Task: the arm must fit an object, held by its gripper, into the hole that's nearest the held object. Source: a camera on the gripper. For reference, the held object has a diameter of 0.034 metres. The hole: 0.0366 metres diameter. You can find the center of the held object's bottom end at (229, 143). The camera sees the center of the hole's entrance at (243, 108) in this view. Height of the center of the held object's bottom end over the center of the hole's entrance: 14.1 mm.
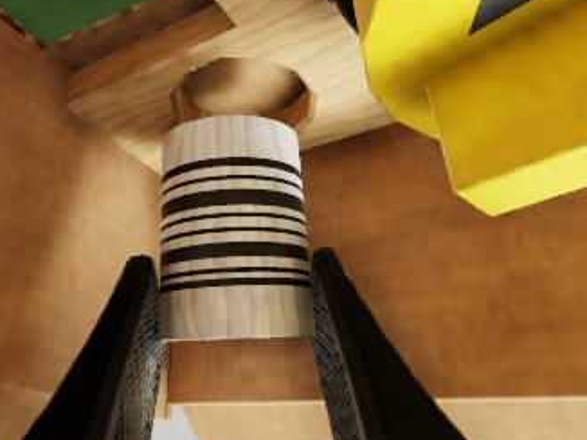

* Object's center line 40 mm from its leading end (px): (236, 309)
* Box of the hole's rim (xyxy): [173, 58, 313, 147]
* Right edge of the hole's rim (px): (314, 110)
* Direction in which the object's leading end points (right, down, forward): [-0.04, -0.93, 0.37]
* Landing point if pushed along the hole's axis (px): (231, 100)

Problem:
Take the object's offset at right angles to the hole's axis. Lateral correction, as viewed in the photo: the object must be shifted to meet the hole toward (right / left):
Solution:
Right

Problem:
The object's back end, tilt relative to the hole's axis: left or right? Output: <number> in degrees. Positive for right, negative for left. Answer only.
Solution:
4

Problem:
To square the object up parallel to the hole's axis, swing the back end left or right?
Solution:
Left

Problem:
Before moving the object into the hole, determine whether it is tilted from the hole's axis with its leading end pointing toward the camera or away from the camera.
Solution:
Toward

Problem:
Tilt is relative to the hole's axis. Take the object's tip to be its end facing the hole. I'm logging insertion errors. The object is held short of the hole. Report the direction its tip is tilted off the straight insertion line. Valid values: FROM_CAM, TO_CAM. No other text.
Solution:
TO_CAM

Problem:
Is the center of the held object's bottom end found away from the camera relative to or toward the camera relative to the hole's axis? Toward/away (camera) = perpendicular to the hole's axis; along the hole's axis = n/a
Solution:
Toward

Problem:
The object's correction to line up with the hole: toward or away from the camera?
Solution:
Away
